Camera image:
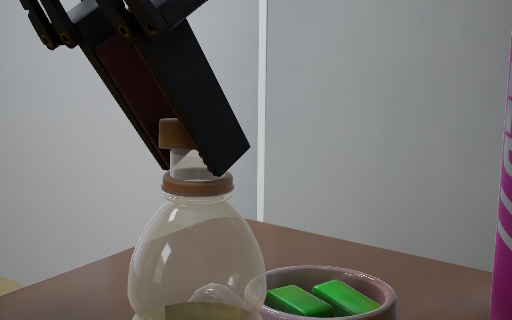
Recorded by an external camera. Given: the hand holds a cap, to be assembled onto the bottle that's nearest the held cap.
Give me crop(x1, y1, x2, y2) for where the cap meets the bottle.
crop(100, 90, 250, 240)
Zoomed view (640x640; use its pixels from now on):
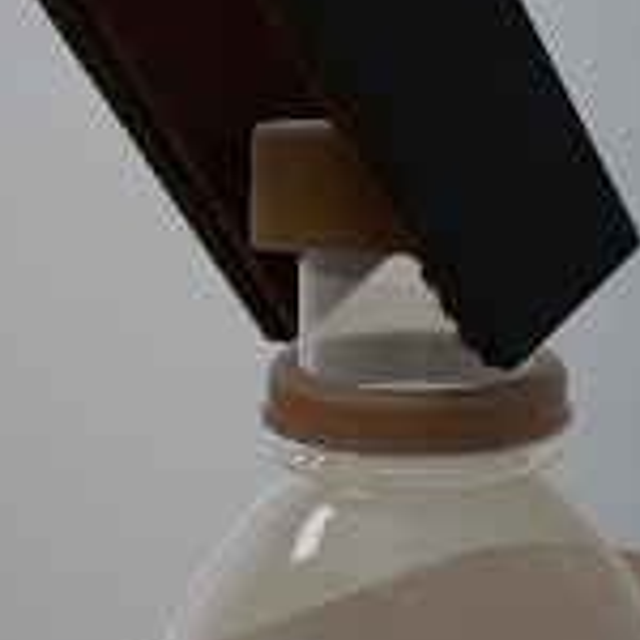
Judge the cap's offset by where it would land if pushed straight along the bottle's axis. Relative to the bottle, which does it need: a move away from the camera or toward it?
toward
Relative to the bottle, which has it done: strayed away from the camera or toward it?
away
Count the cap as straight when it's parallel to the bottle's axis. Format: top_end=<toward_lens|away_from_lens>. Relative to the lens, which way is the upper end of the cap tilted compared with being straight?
top_end=away_from_lens
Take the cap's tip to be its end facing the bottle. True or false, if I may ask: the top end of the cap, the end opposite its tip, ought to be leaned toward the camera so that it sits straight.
True
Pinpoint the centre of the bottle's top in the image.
(417, 361)
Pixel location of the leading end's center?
(396, 246)
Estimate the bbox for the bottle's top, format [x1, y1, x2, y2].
[269, 328, 565, 396]
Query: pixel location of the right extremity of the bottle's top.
(567, 361)
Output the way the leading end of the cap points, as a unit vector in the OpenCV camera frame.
[-0.01, 1.00, 0.07]
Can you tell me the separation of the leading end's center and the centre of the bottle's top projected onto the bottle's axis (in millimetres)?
12
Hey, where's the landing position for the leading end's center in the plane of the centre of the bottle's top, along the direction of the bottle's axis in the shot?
(396, 354)
